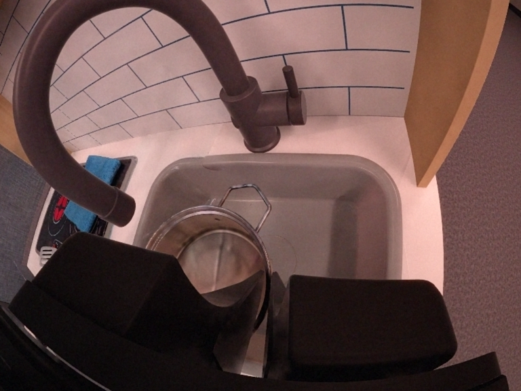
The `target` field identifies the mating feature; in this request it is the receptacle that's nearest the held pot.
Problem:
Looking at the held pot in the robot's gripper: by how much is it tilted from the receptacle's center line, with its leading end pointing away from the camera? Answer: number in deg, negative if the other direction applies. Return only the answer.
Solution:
0
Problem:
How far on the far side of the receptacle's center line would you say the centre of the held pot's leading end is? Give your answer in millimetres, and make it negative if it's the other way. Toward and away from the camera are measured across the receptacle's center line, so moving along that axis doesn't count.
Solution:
+3.6
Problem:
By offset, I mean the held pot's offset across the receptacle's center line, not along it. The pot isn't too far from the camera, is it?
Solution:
Yes, it is.
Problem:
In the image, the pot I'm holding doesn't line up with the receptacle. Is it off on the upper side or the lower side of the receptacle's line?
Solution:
lower
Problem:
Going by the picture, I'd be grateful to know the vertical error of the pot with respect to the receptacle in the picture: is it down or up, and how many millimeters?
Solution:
Down, 28.3 mm
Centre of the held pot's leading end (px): (216, 284)
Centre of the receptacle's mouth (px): (236, 252)
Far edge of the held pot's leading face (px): (174, 267)
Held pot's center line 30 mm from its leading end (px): (194, 280)
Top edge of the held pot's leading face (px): (234, 230)
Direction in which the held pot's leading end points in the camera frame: [0.30, 0.42, 0.85]
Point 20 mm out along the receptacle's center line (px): (225, 246)
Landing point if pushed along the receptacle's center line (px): (221, 285)
